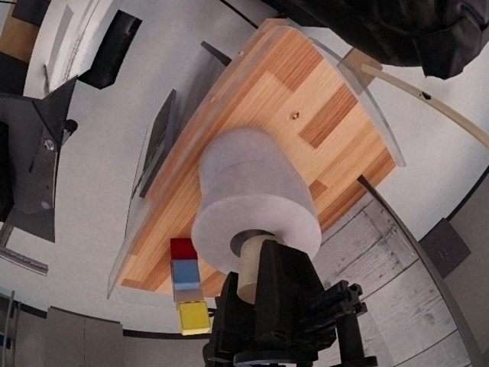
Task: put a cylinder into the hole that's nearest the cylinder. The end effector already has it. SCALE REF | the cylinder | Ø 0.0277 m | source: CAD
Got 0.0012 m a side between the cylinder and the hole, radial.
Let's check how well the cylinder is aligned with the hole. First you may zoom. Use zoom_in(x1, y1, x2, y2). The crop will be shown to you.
zoom_in(180, 170, 320, 310)
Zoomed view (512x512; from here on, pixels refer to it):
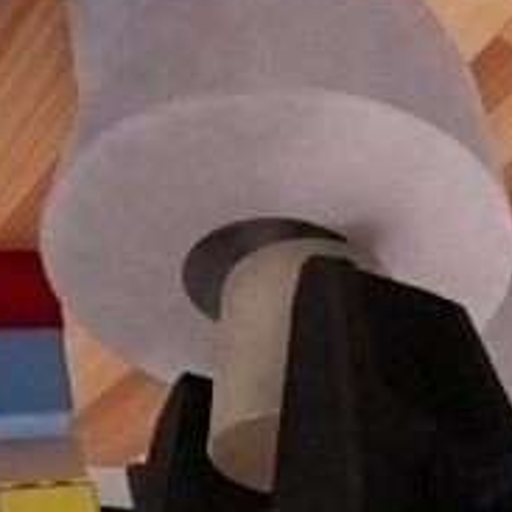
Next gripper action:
Shift the cylinder 5.4 mm to the left and 2.0 mm toward the viewer. Then push it straight in.
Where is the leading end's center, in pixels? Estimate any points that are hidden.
(309, 294)
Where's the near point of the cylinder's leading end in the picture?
(312, 236)
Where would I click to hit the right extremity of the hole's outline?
(370, 284)
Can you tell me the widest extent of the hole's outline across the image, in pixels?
189 px
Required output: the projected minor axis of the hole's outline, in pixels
119 px
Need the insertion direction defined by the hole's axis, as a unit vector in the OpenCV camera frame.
[0.07, -0.55, 0.83]
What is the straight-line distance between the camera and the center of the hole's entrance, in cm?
12.7 cm
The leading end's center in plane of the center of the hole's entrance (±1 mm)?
Yes
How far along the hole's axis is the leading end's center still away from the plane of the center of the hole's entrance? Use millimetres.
0.6 mm
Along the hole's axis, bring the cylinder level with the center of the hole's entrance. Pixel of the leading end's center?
(309, 291)
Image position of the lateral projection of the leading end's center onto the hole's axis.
(275, 285)
